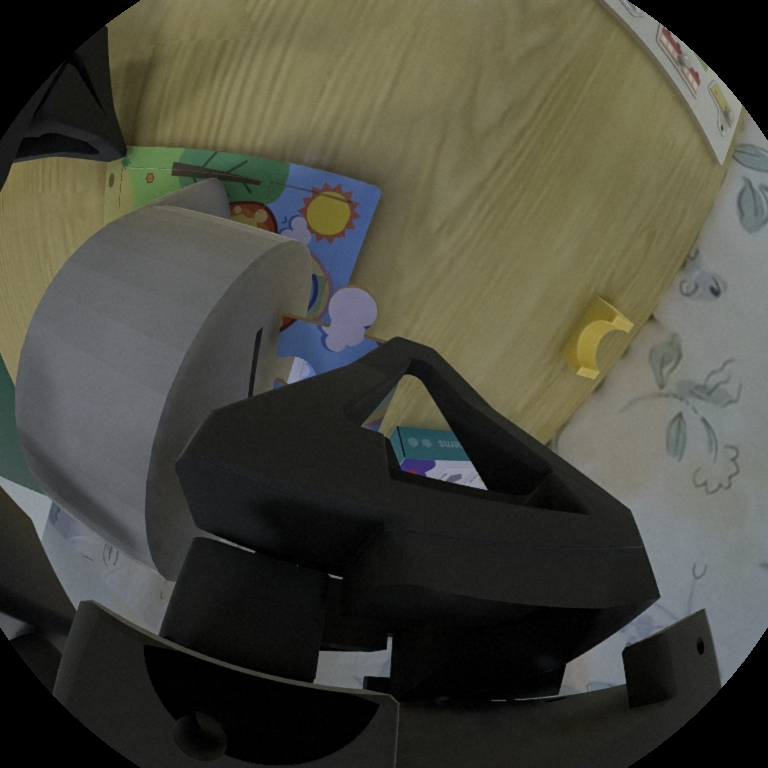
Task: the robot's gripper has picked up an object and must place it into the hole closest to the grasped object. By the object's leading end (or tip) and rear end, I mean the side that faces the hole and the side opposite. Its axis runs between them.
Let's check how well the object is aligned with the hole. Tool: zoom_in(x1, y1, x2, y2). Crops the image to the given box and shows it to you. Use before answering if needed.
zoom_in(130, 130, 540, 540)
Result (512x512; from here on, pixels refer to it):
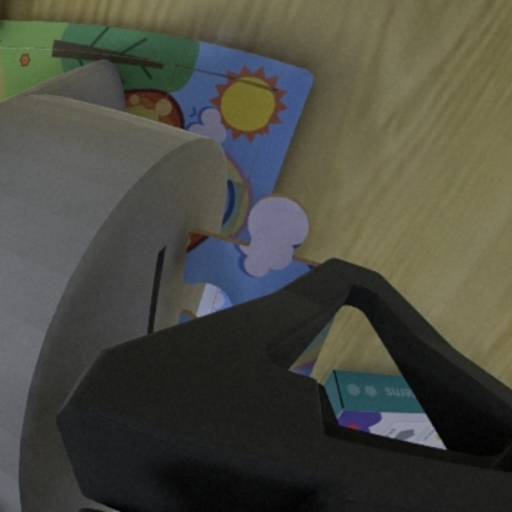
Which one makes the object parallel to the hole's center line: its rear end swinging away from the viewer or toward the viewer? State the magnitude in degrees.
Away, 1°
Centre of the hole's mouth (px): [147, 358]
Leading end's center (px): [182, 295]
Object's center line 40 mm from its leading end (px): [318, 333]
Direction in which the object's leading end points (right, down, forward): [-0.95, -0.27, -0.13]
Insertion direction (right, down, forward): [-0.92, -0.36, -0.14]
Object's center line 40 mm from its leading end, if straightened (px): [314, 346]
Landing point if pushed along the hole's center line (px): [171, 291]
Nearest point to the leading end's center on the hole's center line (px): [158, 362]
